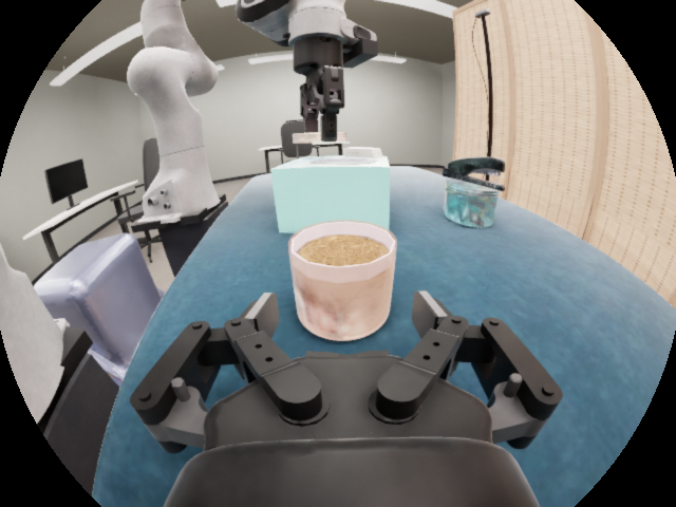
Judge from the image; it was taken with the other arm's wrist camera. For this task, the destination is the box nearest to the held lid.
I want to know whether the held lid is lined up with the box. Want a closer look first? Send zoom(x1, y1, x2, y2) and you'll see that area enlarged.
zoom(130, 0, 430, 300)
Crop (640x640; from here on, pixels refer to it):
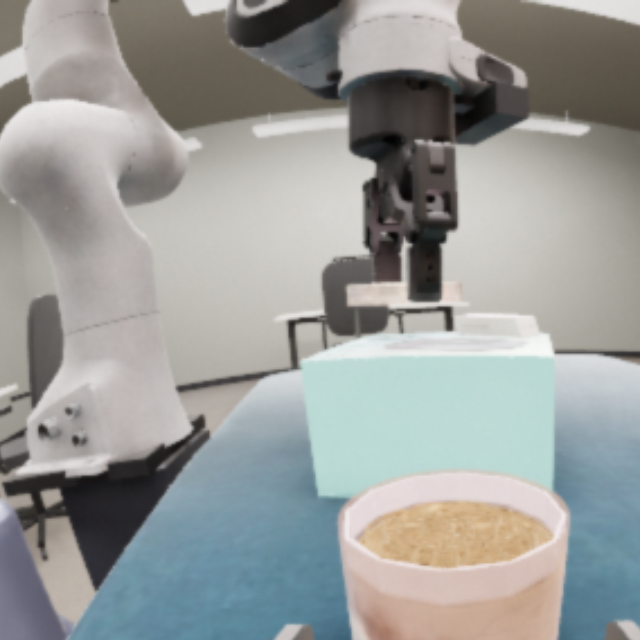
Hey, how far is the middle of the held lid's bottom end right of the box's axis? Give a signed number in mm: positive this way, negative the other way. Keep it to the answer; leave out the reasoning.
-27.2
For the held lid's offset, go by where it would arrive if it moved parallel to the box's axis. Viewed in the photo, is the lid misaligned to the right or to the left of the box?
Left
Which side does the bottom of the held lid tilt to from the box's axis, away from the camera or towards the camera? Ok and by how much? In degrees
0°
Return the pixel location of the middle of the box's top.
(443, 340)
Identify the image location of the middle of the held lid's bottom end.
(404, 302)
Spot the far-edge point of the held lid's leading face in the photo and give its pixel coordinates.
(406, 301)
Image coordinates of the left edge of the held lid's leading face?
(347, 305)
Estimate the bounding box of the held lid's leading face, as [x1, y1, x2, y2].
[347, 301, 461, 306]
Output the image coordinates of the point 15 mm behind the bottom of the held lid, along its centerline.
(404, 283)
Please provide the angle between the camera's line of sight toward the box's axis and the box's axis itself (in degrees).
84°
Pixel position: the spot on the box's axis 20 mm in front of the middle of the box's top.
(442, 314)
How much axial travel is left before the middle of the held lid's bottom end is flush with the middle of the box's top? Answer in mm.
30.4 mm
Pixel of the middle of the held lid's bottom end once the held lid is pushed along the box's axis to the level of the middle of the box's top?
(406, 343)
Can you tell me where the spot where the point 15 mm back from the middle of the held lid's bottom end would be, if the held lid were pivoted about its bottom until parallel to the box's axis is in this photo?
(403, 283)
